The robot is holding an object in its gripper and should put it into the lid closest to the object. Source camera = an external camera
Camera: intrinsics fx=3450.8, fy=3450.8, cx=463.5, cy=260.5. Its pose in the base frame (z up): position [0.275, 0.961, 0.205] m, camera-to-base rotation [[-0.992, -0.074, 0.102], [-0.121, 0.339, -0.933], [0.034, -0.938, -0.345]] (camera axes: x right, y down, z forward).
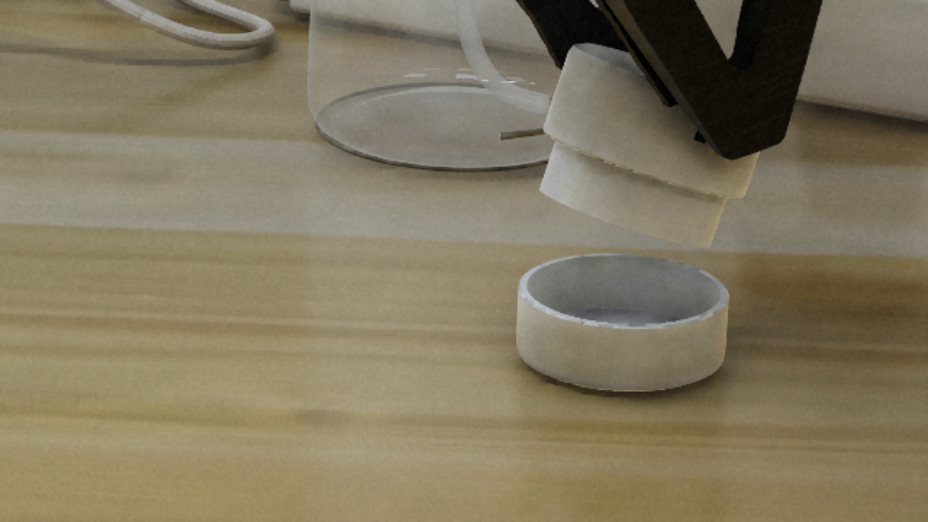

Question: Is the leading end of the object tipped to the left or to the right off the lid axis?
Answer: Left
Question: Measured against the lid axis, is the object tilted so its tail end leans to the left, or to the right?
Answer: Right
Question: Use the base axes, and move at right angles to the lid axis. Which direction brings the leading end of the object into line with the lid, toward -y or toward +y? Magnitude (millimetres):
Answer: 6 mm +y
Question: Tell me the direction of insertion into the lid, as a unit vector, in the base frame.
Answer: [0.00, 0.00, -1.00]
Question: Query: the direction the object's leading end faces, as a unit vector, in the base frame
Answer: [0.26, 0.23, -0.94]
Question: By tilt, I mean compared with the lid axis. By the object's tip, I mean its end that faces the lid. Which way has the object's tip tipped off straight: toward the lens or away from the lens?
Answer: Toward the lens, by 13°.
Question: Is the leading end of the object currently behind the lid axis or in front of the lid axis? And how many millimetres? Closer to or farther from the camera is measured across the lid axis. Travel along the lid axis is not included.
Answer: 6 mm behind
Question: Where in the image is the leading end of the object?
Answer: (624, 217)
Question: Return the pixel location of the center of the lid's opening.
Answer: (623, 288)
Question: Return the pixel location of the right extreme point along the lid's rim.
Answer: (721, 294)
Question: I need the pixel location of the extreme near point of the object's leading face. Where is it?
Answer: (629, 229)
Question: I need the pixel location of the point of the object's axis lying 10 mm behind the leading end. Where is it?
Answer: (644, 158)
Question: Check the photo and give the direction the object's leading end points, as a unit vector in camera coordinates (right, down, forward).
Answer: [-0.31, 0.94, 0.14]
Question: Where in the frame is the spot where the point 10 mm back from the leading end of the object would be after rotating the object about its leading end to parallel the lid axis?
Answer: (628, 157)
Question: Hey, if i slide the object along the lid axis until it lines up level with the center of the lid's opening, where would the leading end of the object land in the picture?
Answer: (621, 276)
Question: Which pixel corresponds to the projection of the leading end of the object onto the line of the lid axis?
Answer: (626, 229)
